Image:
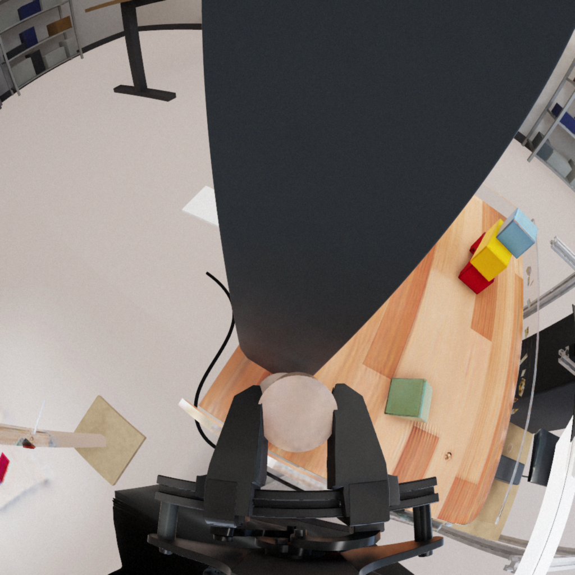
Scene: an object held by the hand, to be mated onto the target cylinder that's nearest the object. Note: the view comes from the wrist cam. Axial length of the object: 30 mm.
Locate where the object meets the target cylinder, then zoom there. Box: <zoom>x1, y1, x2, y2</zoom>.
<zoom>200, 340, 330, 470</zoom>
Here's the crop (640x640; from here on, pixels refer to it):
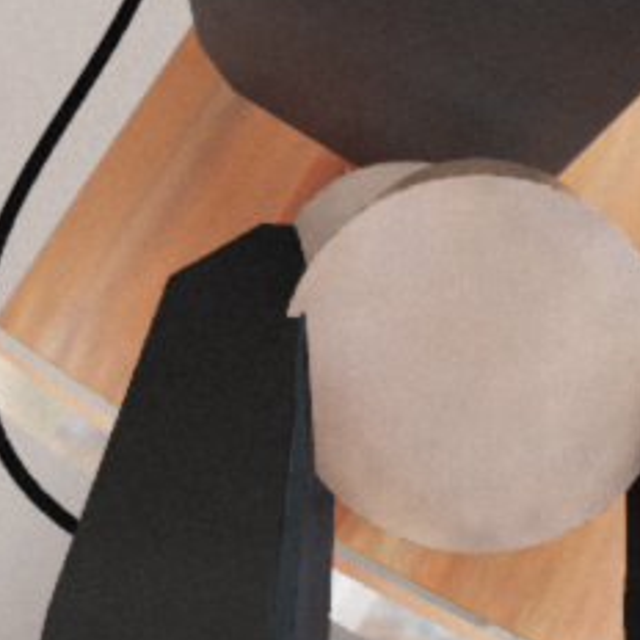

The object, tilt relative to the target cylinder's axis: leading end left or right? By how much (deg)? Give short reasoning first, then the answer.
Leading end at [478, 309]
20 mm back along its center line: [478, 345]
If it were straight, that would be at [514, 290]
The difference has a component of 34.7 px left
At about 12.61 px/mm, that's 34.7 / 12.61 = 2.8 mm
Its rear end leans asin(2.8 / 20) = 8° that way, so its leading end points right
Answer: 8 deg right

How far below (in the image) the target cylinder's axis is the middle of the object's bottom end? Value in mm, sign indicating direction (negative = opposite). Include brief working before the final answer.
Leading end at [478, 309], target cylinder at [408, 296]
Gap along the axis ≈ 16.0 mm
Pushed straight on, it lands at [456, 320]
Its miss has a component of 23.9 px toward the bottom of the picture
Scale that way ≈ 9.38 px/mm
Offset = 23.9 / 9.38 = 2.5 mm
Answer: +2.5

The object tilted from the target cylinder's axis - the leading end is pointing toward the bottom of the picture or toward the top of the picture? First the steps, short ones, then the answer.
Leading end at [478, 309]
20 mm back along its center line: [478, 345]
If it were straight, that would be at [514, 290]
The difference has a component of 54.7 px toward the bottom of the picture
At about 12.37 px/mm, that's 54.7 / 12.37 = 4.4 mm
Its rear end leans asin(4.4 / 20) = 13° that way, so its leading end points toward the top of the picture
Answer: Up
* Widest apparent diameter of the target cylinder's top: 282 px
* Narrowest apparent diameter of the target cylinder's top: 272 px
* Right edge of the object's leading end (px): [632, 309]
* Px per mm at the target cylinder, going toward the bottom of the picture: 9.4
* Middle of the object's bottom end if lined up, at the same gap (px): [424, 282]
